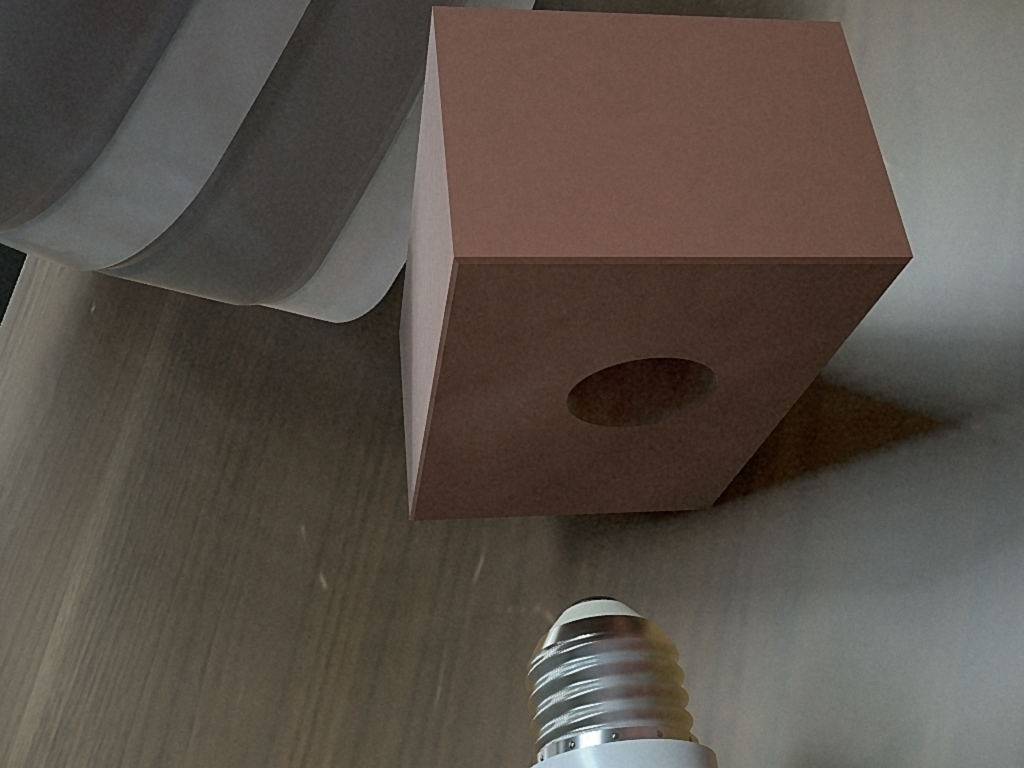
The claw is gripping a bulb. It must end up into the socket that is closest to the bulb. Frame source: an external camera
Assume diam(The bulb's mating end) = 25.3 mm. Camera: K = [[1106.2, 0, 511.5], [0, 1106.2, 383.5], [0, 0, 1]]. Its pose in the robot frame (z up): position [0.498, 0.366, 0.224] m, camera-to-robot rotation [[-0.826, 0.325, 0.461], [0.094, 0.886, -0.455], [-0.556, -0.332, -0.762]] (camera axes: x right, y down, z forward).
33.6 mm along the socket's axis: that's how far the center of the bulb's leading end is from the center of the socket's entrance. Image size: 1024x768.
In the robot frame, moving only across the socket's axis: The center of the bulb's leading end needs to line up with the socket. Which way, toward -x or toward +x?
-x
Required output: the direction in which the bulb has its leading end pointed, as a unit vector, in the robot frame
[0.08, -0.99, -0.12]
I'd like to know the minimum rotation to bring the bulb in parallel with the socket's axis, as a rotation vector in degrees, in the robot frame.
[-7, 0, -5]
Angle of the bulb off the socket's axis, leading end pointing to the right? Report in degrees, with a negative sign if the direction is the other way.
-1
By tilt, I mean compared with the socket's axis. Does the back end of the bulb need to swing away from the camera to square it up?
Yes
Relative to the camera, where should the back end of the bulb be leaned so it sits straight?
Away from the camera
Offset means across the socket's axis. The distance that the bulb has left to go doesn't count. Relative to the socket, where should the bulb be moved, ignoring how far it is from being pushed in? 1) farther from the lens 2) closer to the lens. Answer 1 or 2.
2
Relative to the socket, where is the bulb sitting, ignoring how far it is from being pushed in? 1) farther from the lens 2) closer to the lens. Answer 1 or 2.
1
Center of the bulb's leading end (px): (593, 603)
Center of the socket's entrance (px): (642, 394)
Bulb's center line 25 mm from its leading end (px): (615, 753)
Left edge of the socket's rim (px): (566, 405)
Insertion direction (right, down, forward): [-0.09, -0.89, 0.45]
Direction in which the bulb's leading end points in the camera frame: [-0.10, -0.81, 0.58]
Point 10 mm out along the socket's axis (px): (650, 446)
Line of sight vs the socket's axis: 64°
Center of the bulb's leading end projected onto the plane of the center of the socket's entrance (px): (569, 421)
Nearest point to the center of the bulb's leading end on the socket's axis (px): (673, 580)
